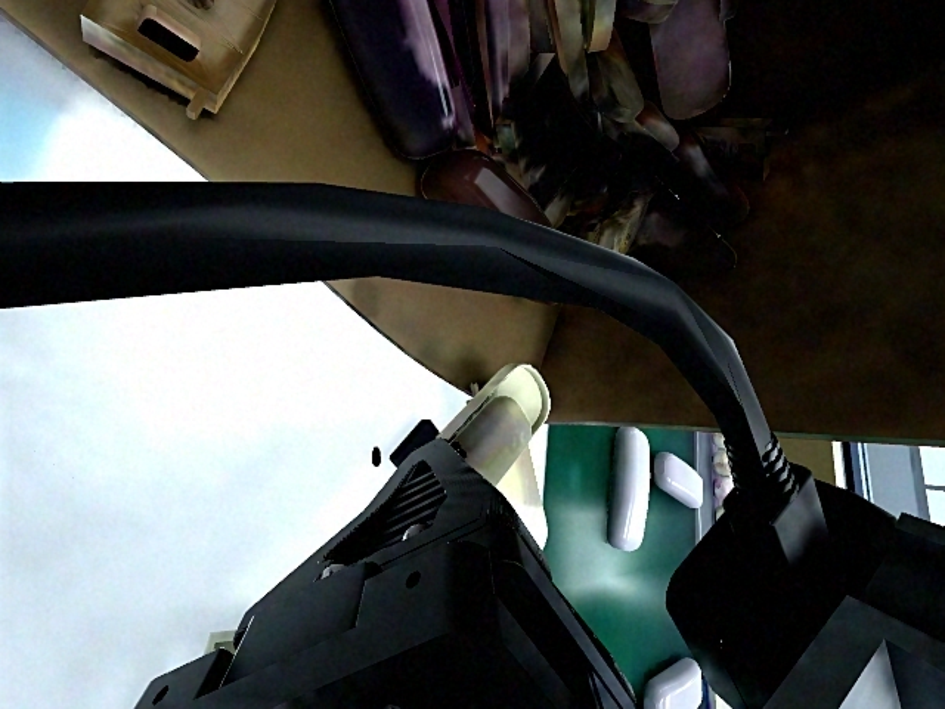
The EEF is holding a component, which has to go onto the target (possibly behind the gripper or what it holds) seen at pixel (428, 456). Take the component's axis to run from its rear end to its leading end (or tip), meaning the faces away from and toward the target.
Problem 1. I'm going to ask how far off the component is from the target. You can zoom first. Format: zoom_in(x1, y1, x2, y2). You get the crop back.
zoom_in(260, 270, 600, 610)
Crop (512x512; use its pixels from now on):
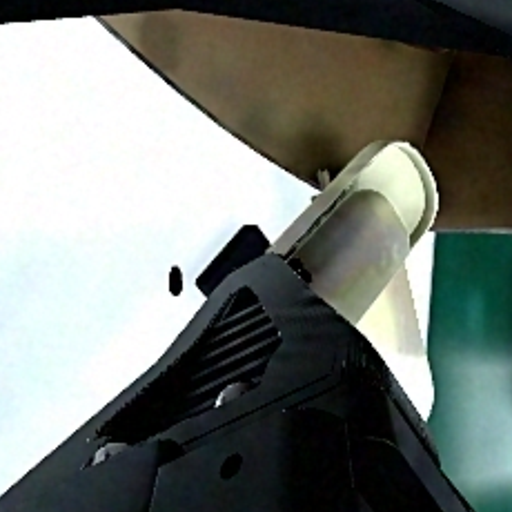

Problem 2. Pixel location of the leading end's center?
x=304, y=286

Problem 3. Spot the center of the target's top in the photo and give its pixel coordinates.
x=253, y=280

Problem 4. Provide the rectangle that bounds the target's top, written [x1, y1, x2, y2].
[203, 222, 297, 341]

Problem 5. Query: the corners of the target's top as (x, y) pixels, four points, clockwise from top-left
x=257, y=222, x=297, y=277, x=249, y=341, x=203, y=285

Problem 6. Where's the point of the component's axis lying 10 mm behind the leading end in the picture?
x=326, y=293

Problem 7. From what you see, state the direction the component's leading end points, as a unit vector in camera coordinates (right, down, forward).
[-0.61, 0.03, 0.80]

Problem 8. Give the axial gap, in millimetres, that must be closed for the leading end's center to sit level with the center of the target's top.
30 mm

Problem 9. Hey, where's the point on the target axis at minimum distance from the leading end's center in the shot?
x=316, y=290

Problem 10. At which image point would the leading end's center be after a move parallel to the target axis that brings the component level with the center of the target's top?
x=241, y=276

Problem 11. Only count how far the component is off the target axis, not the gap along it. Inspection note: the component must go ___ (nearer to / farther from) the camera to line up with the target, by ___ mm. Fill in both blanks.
Farther from, 5 mm

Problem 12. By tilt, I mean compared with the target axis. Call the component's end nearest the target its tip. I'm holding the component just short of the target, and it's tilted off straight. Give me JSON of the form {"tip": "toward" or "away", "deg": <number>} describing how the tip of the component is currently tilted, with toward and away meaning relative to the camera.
{"tip": "away", "deg": 4.8}

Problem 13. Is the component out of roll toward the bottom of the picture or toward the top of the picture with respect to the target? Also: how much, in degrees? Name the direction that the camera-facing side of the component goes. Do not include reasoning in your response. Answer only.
0.6° up

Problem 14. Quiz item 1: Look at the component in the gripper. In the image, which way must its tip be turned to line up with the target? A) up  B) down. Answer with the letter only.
B
